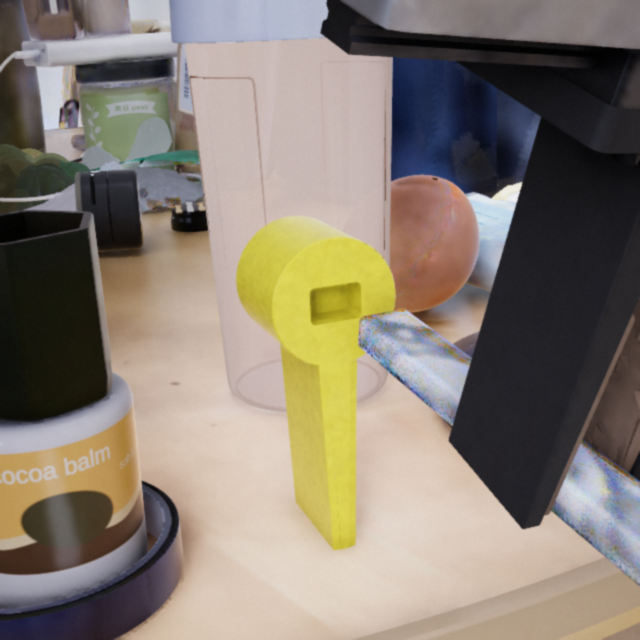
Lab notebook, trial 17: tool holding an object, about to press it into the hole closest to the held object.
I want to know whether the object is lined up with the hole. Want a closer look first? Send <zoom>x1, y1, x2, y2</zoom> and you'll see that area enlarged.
<zoom>290, 220, 520, 450</zoom>
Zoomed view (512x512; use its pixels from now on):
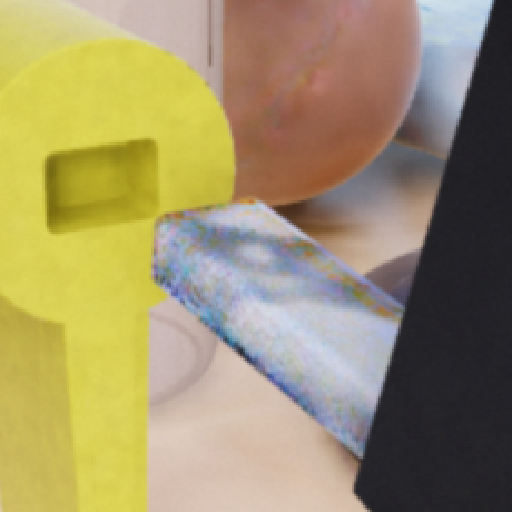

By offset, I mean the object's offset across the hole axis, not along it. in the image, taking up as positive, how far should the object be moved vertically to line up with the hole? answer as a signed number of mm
-1.5 mm

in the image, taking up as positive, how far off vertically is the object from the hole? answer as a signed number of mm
+1.5 mm

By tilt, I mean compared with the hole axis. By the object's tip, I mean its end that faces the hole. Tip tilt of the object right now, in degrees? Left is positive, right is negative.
+6°

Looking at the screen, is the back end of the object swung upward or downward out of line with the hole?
downward

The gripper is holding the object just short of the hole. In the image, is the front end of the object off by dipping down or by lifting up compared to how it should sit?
up

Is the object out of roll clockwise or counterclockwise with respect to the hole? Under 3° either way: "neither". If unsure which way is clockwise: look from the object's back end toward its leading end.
neither

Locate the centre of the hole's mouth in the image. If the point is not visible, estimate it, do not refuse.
[102, 186]

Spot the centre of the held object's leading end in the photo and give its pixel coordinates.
[201, 237]

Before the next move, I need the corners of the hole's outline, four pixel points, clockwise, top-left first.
[42, 154], [157, 136], [159, 217], [46, 236]

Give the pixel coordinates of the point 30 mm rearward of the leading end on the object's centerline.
[352, 356]

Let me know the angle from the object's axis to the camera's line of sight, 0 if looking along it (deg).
41°

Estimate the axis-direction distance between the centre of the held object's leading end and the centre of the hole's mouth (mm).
27.8 mm

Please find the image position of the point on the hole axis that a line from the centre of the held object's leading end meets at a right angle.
[197, 250]

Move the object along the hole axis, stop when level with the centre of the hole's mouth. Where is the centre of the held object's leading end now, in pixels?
[105, 174]

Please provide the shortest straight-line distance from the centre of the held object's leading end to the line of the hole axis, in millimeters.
1.6 mm
